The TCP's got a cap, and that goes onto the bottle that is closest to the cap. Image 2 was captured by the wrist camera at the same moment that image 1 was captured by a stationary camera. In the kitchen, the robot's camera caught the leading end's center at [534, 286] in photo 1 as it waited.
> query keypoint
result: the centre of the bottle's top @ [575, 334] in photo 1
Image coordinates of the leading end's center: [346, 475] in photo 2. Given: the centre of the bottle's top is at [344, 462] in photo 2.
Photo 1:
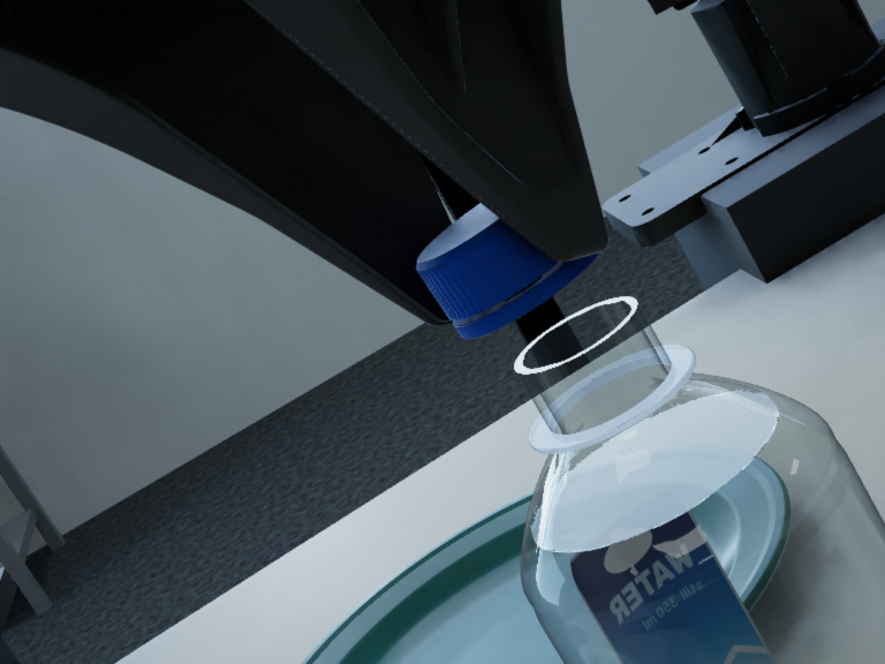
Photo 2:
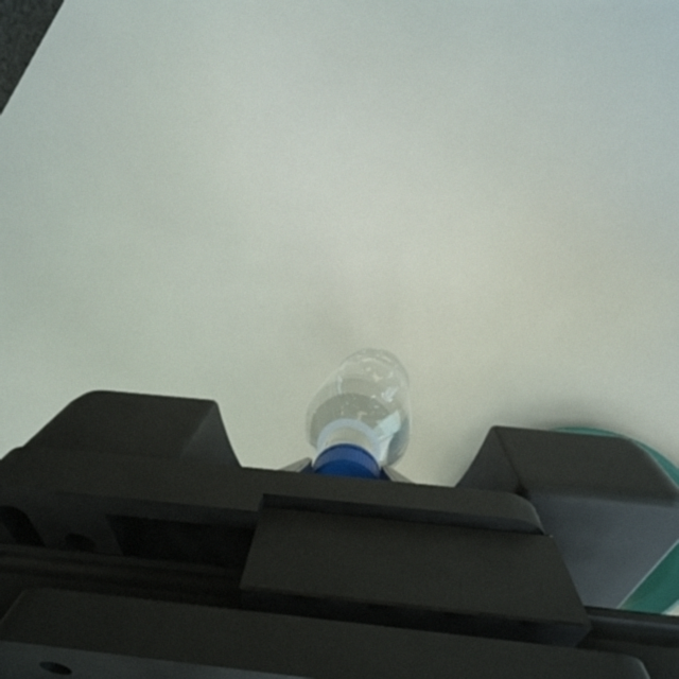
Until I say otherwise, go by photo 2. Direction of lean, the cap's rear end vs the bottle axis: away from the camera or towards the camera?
Towards

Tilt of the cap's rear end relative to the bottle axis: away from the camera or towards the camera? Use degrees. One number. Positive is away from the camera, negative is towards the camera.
-2

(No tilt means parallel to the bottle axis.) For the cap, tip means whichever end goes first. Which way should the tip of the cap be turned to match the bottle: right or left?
Right

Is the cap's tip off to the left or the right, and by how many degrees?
The left, 5°

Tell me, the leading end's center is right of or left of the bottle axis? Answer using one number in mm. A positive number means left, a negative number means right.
-2.9

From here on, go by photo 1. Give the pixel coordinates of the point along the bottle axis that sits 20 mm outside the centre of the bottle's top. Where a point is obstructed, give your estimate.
[518, 235]

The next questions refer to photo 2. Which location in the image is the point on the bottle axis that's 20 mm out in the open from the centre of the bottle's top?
[335, 486]

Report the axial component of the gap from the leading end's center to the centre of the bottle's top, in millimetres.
10.2 mm

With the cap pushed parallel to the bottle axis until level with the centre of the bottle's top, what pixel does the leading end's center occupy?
[350, 463]

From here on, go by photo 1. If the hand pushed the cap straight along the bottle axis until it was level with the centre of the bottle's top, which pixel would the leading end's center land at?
[563, 337]
